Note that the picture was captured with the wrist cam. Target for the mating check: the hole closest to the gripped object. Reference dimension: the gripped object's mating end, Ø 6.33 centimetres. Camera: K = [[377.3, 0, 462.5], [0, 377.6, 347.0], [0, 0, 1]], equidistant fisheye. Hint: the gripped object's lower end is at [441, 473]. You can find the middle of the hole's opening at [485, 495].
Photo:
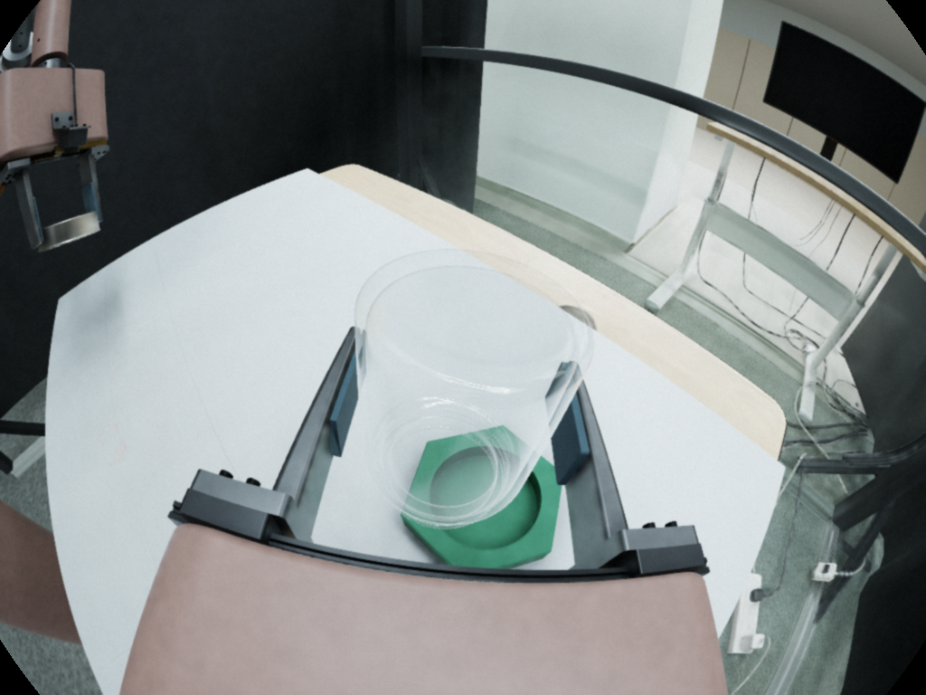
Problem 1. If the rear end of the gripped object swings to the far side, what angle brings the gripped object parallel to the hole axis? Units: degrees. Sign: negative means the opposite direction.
-7.3
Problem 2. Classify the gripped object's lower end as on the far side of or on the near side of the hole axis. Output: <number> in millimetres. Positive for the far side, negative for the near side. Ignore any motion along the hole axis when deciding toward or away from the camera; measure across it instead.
-3.0
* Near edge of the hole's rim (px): [480, 549]
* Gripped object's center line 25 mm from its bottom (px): [447, 446]
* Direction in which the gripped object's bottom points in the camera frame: [-0.16, 0.75, 0.64]
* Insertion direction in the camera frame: [-0.04, 0.68, 0.73]
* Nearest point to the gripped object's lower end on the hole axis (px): [491, 473]
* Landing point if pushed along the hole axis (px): [442, 495]
